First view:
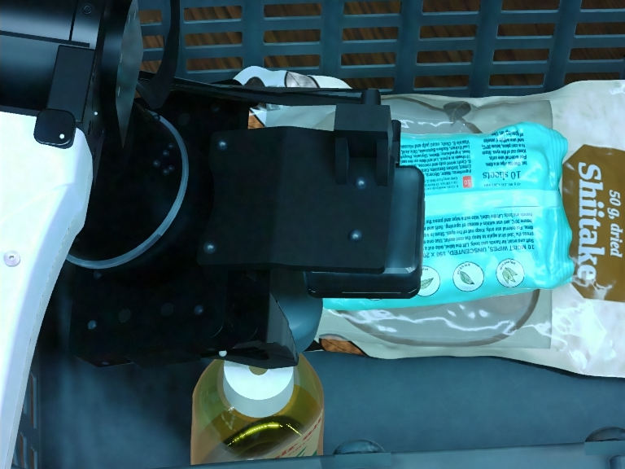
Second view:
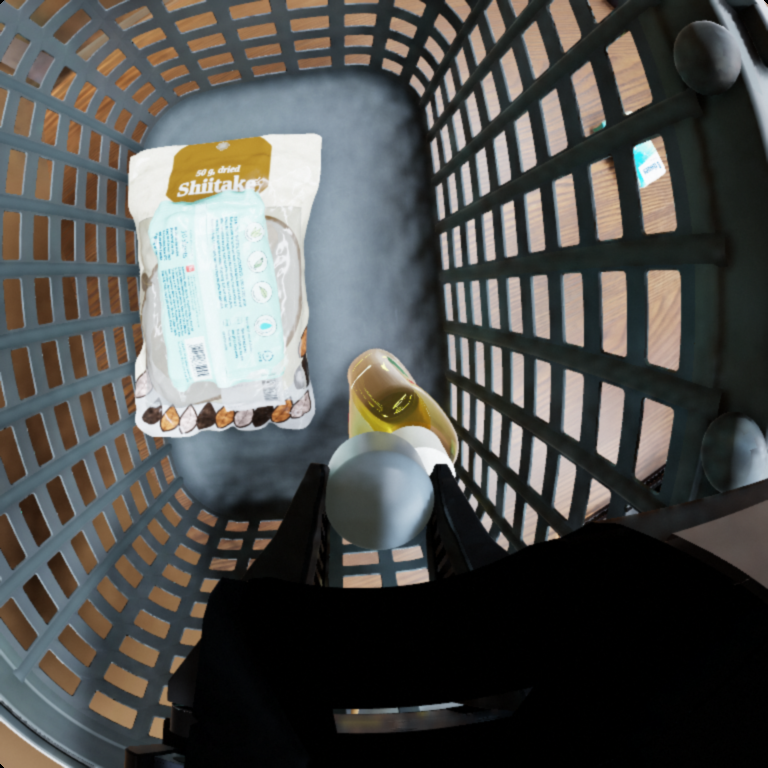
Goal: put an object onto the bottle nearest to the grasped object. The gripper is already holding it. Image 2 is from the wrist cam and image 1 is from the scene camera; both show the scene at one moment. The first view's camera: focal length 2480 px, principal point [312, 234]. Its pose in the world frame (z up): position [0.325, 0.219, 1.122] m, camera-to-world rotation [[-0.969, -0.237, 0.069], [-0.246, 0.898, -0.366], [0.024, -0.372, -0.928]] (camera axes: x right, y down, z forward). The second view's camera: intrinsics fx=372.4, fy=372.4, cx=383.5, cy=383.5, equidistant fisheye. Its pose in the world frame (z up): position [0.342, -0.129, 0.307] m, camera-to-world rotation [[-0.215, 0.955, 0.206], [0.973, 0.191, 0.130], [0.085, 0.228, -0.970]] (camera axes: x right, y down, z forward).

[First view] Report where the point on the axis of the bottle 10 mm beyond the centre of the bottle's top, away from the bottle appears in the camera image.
[258, 357]

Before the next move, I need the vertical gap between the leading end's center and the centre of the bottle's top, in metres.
0.0070 m

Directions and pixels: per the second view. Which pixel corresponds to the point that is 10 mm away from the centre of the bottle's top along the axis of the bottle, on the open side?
[425, 495]

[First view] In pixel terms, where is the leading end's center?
[276, 319]

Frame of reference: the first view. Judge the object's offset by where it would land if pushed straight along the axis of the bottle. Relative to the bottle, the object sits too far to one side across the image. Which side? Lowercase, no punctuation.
right

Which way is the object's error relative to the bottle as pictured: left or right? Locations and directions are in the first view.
Right

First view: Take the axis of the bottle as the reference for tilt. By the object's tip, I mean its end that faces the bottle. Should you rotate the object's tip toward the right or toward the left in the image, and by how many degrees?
Toward the right, 5.0°

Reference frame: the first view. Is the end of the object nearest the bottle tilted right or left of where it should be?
left

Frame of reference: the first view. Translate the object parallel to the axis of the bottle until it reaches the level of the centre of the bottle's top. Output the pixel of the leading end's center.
[276, 325]

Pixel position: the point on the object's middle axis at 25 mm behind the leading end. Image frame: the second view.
[381, 510]

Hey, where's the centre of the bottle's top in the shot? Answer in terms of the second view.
[420, 481]

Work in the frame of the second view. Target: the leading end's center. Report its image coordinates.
[375, 477]

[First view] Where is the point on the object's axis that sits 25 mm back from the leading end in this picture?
[282, 297]

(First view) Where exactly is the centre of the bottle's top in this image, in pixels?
[258, 365]

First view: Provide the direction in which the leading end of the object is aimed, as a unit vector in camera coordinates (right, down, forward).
[-0.11, 0.37, 0.92]

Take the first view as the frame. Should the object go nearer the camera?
Yes

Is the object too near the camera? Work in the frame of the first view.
No

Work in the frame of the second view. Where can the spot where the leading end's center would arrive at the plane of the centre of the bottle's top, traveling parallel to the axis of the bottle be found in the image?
[374, 468]

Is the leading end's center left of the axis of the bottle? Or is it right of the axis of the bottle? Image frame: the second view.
left

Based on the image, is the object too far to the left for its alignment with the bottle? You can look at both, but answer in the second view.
Yes
